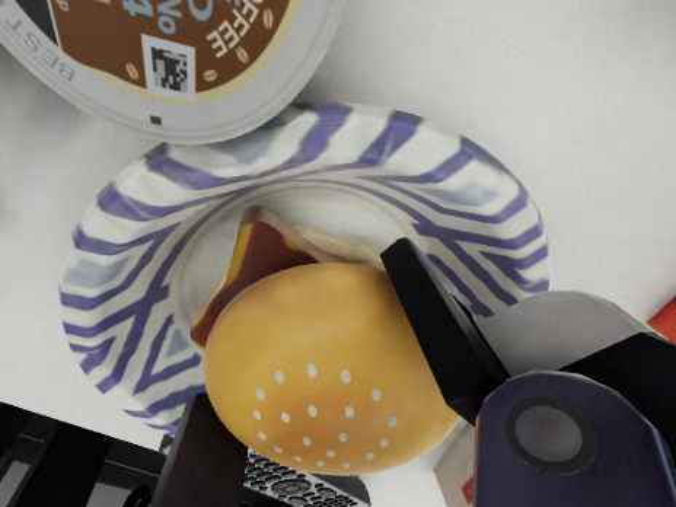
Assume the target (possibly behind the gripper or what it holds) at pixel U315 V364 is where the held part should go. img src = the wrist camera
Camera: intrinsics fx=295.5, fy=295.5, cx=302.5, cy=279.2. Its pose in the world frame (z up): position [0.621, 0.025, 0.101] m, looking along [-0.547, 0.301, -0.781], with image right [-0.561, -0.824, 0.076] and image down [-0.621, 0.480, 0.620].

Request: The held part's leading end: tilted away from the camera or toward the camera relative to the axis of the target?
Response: away
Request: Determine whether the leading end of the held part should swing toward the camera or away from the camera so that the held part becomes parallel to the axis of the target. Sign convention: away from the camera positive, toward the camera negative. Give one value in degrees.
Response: -11
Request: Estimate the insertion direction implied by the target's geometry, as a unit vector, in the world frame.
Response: [0.00, 0.00, -1.00]
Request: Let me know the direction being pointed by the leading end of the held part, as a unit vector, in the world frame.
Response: [-0.22, -0.03, -0.97]
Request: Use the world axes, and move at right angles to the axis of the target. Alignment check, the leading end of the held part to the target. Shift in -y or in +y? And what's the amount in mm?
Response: 8.4 mm +y
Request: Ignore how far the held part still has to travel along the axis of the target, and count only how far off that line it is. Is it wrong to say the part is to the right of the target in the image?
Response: No
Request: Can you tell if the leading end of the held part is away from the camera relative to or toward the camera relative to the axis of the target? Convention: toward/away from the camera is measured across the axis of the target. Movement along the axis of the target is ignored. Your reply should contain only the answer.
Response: toward
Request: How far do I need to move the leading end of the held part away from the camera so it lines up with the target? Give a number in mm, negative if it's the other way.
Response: 8.9
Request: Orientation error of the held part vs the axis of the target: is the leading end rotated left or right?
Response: right
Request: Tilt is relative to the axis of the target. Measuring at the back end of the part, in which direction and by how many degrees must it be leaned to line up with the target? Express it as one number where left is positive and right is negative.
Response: -7°
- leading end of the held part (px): x=332, y=370
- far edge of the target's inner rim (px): x=329, y=447
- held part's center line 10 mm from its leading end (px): x=332, y=398
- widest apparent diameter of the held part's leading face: 249 px
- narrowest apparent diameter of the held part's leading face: 183 px
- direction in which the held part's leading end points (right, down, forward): [0.07, -0.48, 0.88]
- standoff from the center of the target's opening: 8.9 mm
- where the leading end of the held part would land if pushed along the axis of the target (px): x=327, y=346
